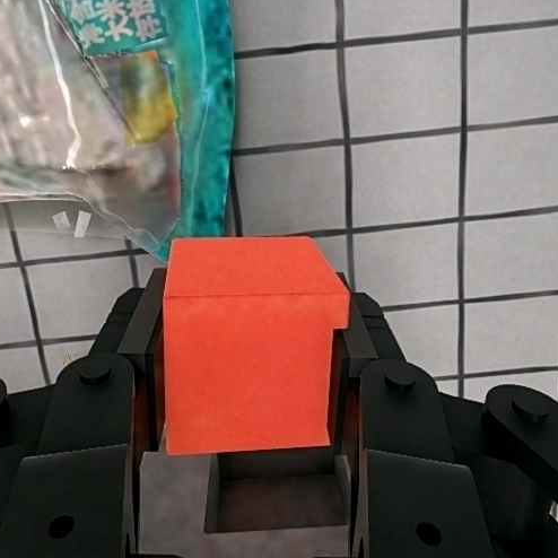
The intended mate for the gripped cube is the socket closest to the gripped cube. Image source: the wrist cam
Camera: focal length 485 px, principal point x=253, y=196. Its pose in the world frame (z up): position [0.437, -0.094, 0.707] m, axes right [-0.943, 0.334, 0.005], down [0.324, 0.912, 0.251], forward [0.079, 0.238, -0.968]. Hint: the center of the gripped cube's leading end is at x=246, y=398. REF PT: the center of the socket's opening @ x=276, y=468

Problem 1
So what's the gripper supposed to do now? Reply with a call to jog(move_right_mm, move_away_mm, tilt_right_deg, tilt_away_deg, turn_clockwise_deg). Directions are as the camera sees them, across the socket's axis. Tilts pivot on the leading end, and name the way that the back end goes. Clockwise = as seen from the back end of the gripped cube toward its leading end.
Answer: jog(6.4, 10.3, -5, -1, 6)
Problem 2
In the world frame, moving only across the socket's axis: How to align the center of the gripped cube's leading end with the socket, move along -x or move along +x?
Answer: -x
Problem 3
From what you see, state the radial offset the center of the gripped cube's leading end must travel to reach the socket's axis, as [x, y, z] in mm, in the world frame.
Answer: [-5.9, 1.6, -10.5]
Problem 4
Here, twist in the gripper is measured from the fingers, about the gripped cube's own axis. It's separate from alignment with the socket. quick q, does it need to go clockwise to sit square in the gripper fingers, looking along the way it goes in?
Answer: yes
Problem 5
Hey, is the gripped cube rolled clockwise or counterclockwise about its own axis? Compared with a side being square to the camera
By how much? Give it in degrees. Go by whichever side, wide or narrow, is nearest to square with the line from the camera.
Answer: counterclockwise, 6 degrees
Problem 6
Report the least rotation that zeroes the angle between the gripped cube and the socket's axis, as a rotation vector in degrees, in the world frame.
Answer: [-1, 0, 5]
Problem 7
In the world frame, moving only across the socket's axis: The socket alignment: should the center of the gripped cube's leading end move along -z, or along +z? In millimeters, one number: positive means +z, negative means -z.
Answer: -10.5
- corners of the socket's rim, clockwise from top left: x=214, y=426, x=333, y=418, x=359, y=524, x=203, y=534
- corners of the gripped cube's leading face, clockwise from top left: x=173, y=360, x=304, y=355, x=339, y=446, x=165, y=457
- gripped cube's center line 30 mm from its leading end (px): x=249, y=281
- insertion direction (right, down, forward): [0.07, 0.97, 0.25]
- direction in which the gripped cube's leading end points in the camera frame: [-0.02, 0.97, 0.23]
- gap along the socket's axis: 31.1 mm
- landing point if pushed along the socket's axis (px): x=255, y=503
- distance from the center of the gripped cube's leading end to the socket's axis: 12.2 mm
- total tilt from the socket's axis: 5 degrees
